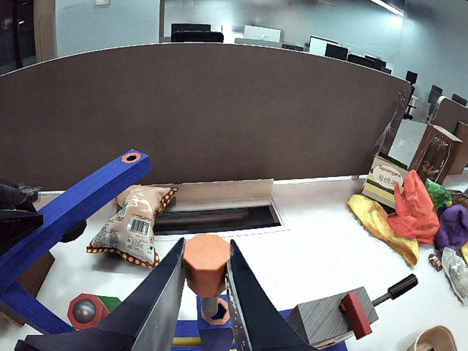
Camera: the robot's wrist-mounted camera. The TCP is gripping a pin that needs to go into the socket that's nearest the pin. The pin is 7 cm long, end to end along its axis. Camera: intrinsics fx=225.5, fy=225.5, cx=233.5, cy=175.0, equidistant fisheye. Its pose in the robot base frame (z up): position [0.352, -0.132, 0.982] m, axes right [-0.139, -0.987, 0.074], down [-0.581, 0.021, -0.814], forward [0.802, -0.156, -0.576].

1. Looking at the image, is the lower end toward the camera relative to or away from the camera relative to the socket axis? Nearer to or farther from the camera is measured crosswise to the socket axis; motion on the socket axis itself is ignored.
Toward

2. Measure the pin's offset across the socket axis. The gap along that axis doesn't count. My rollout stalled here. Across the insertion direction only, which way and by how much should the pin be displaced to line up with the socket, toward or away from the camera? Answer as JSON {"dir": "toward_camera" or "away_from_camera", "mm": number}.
{"dir": "away_from_camera", "mm": 2.5}

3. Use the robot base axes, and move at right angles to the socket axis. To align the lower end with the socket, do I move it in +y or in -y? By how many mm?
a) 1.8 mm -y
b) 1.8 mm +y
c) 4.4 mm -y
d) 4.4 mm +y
c

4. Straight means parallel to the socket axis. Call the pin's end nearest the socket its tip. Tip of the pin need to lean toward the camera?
No

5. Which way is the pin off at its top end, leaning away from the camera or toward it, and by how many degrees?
Away from the camera, 2.1°

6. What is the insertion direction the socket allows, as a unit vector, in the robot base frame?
[0.00, 0.00, -1.00]

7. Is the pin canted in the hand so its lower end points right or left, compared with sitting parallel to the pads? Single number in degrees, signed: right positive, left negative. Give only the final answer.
-2.2

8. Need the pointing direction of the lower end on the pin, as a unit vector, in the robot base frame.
[-0.04, -0.01, -1.00]

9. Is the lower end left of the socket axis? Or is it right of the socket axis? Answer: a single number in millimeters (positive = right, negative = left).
-4.2

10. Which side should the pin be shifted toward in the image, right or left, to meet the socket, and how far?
Right, 4.2 mm
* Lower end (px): (209, 312)
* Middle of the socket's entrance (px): (216, 311)
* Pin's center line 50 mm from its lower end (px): (207, 274)
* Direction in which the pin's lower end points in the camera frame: [-0.06, 0.83, 0.55]
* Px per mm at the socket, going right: 1.5
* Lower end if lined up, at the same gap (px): (216, 309)
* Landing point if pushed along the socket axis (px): (210, 314)
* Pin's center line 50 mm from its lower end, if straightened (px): (208, 278)
